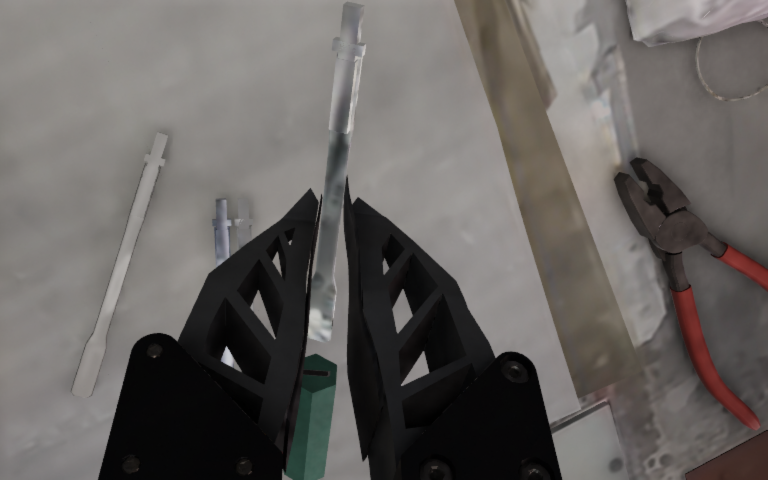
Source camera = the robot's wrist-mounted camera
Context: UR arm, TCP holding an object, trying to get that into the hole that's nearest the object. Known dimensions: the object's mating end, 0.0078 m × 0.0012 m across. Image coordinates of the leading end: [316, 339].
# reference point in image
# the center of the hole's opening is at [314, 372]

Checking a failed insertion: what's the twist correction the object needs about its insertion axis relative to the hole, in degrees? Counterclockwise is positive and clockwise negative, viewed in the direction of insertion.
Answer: 17°
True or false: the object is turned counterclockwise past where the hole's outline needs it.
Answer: False
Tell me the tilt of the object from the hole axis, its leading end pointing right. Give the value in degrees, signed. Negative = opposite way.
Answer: -1
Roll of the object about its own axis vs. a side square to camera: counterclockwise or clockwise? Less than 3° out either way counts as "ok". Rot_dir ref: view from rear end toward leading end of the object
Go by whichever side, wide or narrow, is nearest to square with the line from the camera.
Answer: clockwise
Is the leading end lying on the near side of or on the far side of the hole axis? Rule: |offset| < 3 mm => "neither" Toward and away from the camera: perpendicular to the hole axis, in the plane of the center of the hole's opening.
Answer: near side
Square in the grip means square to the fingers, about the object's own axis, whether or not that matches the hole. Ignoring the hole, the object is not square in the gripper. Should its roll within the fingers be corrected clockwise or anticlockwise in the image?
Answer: Anticlockwise
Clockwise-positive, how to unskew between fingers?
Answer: -20°
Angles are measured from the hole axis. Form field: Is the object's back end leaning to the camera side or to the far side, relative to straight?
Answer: The back end leans 4° to the far side.
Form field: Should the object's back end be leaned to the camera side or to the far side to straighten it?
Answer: The back end should be leaned 4° to the camera side.
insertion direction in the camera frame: [-0.13, 0.78, 0.62]
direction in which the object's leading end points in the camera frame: [-0.14, 0.82, 0.56]
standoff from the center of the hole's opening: 19.2 mm
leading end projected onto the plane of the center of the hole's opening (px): [312, 383]
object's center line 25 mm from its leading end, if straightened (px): [323, 274]
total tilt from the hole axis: 4°
